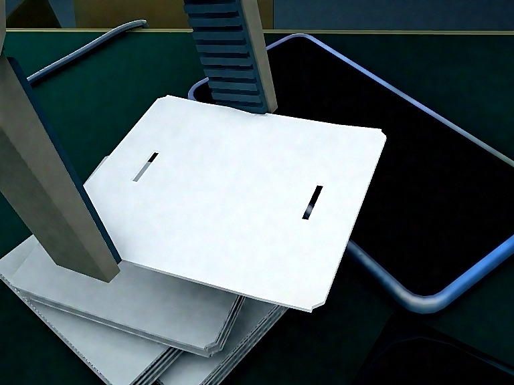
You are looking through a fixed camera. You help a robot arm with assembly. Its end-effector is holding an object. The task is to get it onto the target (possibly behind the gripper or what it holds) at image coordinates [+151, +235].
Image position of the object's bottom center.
(225,185)
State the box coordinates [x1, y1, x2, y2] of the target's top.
[5, 151, 288, 352]
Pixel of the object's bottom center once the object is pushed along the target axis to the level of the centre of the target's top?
(243,259)
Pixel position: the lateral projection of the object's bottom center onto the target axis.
(120,162)
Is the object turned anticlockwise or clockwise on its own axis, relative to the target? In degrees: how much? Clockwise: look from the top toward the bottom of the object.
0 degrees
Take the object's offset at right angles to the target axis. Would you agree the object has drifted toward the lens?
Yes
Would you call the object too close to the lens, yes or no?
Yes
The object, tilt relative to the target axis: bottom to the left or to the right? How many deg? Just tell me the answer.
2 degrees left
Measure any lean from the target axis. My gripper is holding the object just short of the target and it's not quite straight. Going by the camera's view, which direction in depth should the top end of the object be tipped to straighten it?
Toward the camera
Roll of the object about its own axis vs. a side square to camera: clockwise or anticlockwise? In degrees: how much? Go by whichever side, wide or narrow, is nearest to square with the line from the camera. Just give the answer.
32 degrees clockwise
